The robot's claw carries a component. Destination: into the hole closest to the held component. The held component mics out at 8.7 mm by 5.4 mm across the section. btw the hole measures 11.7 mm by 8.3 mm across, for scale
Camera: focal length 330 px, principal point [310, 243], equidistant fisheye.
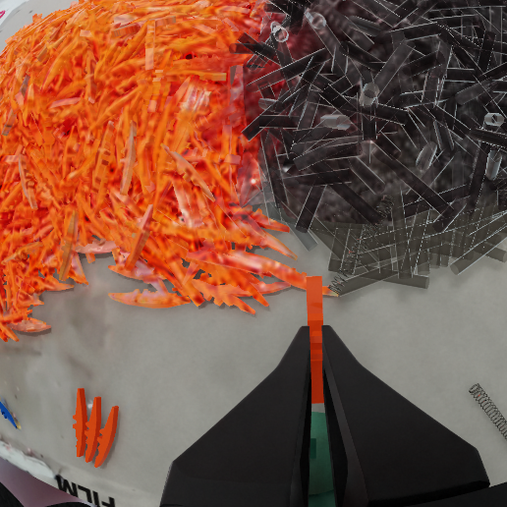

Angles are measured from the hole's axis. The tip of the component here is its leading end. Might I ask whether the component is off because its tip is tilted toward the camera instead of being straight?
Yes
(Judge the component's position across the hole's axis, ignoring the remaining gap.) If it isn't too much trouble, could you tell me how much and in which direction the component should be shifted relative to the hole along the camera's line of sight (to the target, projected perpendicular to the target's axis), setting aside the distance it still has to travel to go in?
4.4 mm toward the camera
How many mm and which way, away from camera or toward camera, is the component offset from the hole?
4.4 mm away from the camera.
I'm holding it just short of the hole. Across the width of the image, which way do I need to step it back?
To the left.
